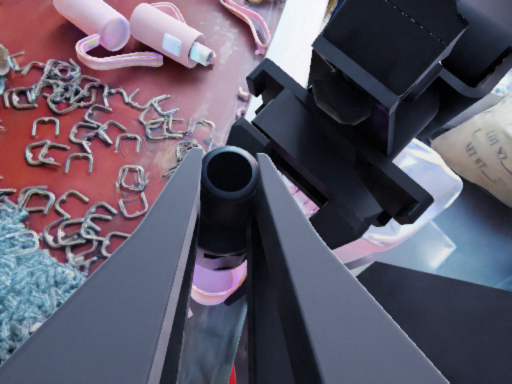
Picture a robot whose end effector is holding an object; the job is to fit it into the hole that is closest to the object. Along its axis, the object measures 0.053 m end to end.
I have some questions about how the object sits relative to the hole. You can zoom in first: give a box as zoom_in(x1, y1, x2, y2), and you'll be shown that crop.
zoom_in(130, 140, 320, 330)
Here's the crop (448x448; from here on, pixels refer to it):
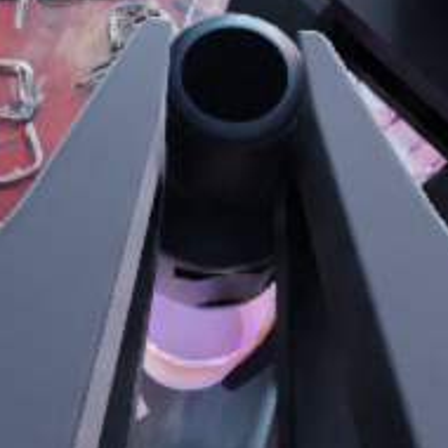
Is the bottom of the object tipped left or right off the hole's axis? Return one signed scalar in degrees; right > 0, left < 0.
+1
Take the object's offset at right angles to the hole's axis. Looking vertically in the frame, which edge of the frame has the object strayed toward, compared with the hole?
The top edge
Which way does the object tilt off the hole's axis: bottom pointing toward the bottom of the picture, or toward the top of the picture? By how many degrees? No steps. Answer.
down, 1°
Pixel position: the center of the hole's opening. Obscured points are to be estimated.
[201, 288]
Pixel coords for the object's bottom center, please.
[209, 227]
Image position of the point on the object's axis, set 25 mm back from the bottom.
[218, 173]
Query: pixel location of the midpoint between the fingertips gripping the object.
[230, 62]
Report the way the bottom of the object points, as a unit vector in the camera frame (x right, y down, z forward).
[-0.15, 0.41, 0.90]
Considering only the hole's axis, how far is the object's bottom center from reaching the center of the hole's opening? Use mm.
Can't tell exactly from nearly end-on: about 28 to 44 mm. A look from the side would settle it.
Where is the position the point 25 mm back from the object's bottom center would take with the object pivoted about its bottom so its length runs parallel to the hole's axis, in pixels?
[221, 176]
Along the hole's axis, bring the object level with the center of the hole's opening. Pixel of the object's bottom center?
[200, 268]
